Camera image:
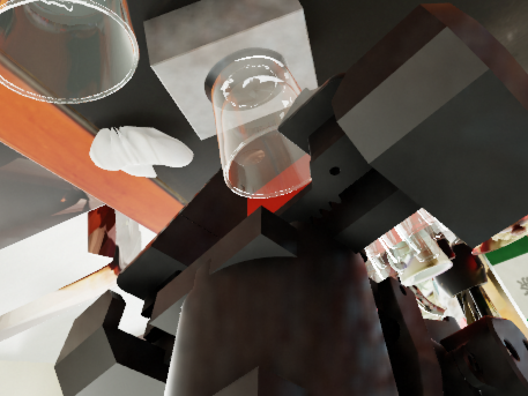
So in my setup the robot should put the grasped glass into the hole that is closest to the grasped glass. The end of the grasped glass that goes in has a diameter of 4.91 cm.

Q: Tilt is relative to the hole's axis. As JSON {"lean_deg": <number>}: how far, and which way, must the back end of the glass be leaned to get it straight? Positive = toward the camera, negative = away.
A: {"lean_deg": -5}

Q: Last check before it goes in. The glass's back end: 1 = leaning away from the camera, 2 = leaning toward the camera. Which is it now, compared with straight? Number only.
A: 2

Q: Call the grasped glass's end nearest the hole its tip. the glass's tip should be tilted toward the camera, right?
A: yes
